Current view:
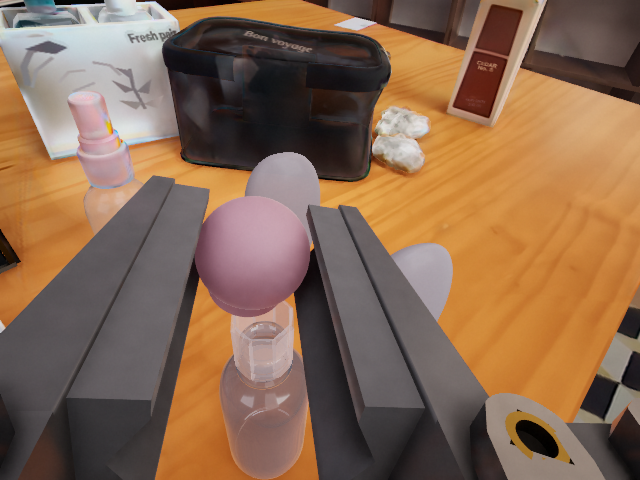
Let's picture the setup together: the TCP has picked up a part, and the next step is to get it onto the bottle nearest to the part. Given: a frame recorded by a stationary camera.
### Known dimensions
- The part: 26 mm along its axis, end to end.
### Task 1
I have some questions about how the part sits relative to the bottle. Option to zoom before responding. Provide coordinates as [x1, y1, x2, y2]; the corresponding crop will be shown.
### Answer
[160, 160, 390, 390]
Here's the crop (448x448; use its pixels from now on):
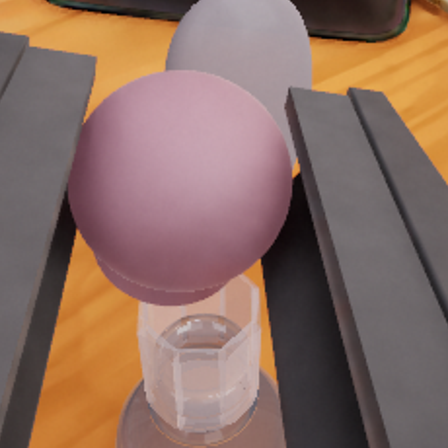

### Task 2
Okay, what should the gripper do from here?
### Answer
Tilt the part's top 9 degrees left and 11 degrees to the far side, pivoting on its leading end. Move the part 3.6 mm right and 1.3 mm to the far side. Then push it straight on.

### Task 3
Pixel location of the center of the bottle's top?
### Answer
[199, 304]

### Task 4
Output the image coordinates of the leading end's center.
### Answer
[169, 238]

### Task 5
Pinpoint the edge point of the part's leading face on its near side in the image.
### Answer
[169, 307]

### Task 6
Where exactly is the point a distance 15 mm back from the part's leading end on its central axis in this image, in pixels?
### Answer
[185, 170]

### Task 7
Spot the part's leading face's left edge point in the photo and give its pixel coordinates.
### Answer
[91, 237]

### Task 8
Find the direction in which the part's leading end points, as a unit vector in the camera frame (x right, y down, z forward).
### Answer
[-0.26, 0.60, 0.76]

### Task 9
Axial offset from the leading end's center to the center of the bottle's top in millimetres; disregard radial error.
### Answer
16.3 mm

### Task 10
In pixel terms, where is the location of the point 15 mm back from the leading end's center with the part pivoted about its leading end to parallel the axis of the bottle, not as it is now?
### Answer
[162, 152]

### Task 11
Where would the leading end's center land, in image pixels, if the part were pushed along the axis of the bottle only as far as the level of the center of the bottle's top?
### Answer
[174, 313]
